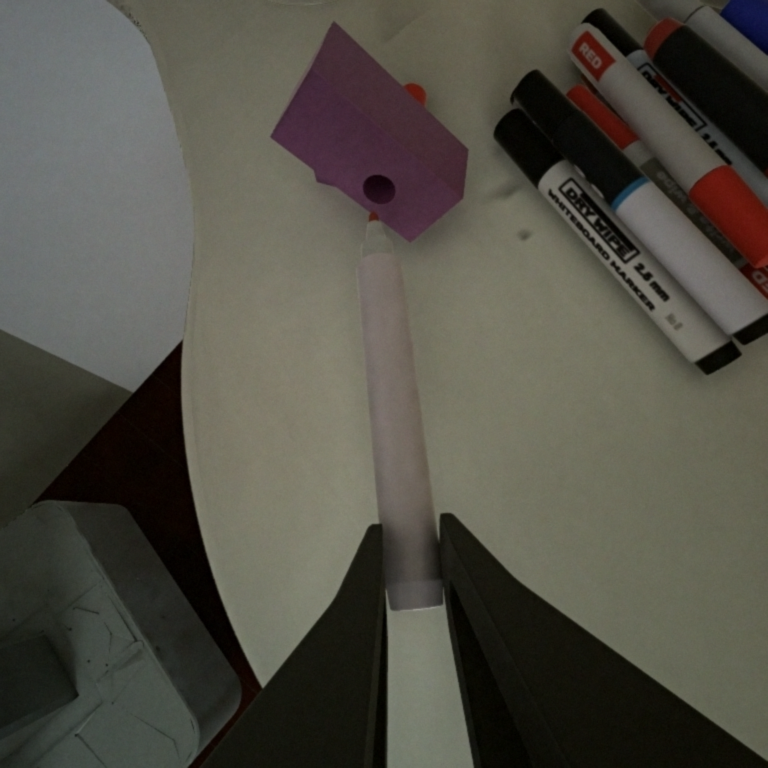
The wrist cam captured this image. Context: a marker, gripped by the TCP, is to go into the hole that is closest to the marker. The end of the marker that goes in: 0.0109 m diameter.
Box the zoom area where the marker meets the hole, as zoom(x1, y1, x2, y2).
zoom(240, 150, 450, 360)
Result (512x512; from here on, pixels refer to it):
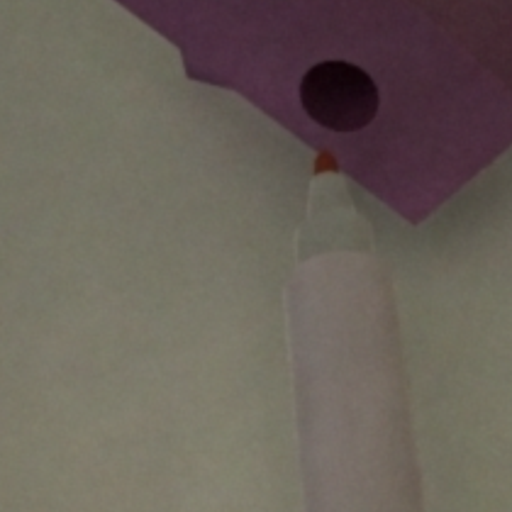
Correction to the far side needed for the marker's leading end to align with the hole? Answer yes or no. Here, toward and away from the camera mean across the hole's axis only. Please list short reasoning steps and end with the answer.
Leading end at (324, 151), hole at (339, 97)
Gap along the axis ≈ 13.1 mm
Pushed straight in, it lands at (339, 93)
Its miss has a component of 3.9 px to the near side
Scale that way ≈ 5.84 px/mm
Offset = 3.9 / 5.84 = 0.7 mm
Final answer: yes
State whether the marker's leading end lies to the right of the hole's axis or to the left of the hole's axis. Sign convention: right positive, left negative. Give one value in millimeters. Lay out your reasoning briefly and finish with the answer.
Leading end at (324, 151), hole at (339, 97)
Gap along the axis ≈ 13.1 mm
Pushed straight in, it lands at (339, 93)
Its miss has a component of 1.0 px left
Scale that way ≈ 6.84 px/mm
Offset = 1.0 / 6.84 = 0.1 mm
Final answer: -0.1
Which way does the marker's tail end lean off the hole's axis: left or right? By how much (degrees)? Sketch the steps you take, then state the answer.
Leading end at (324, 151)
50 mm back along its center line: (358, 461)
If it were straight, that would be at (251, 430)
The difference has a component of 113.0 px right
At about 8.29 px/mm, that's 113.0 / 8.29 = 13.6 mm
Its tail end leans asin(13.6 / 50) = 16° that way, so its leading end points left
Final answer: 16° right
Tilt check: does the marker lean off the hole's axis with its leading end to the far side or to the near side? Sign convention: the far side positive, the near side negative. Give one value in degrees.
-4
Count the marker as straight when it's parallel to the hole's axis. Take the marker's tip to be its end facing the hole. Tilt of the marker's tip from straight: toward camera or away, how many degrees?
Toward, 4°
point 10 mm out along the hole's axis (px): (327, 141)
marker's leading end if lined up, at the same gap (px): (324, 155)
